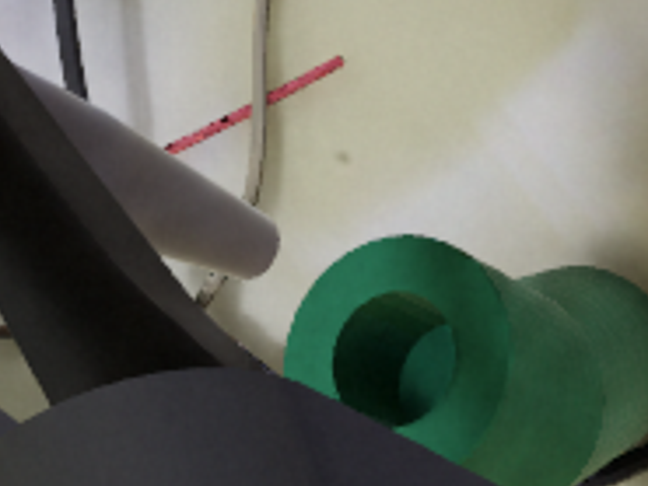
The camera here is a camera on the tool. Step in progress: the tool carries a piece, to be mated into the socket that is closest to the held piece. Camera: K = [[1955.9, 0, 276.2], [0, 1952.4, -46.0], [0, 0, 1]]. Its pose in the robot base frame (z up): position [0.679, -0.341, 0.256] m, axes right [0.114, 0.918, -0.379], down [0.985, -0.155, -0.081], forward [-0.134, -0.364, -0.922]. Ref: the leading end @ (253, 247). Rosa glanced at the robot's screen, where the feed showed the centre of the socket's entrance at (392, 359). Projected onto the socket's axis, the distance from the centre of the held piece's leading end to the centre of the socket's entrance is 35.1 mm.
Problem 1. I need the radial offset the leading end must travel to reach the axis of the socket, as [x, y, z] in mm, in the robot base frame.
[2.8, -4.1, 0.4]
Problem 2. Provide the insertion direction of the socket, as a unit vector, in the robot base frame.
[0.30, 0.12, -0.95]
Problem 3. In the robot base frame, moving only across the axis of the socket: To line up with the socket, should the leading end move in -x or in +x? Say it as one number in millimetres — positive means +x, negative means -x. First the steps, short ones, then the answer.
Move down in the image ≈ 4.3 mm, along [0.87, -0.45, 0.22]
Move away from the camera ≈ 2.4 mm, along [-0.40, -0.88, -0.23]
x: 4.3 × 0.87 + 2.4 × -0.4 = 2.8 mm
Final answer: +2.8
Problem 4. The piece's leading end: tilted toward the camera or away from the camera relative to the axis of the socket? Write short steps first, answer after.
If it were straight, the piece would be seen about 34° from end-on
It's seen about 39° from end-on
Its rear end leans 39 - 34 = 5° away from the camera, so its leading end points toward the camera
Final answer: toward
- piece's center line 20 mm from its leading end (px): (111, 183)
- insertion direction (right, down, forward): [0.50, 0.35, 0.79]
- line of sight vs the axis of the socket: 29 deg
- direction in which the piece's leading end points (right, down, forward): [0.56, 0.37, 0.74]
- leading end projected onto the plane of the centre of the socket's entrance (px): (427, 328)
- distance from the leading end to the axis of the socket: 5.0 mm
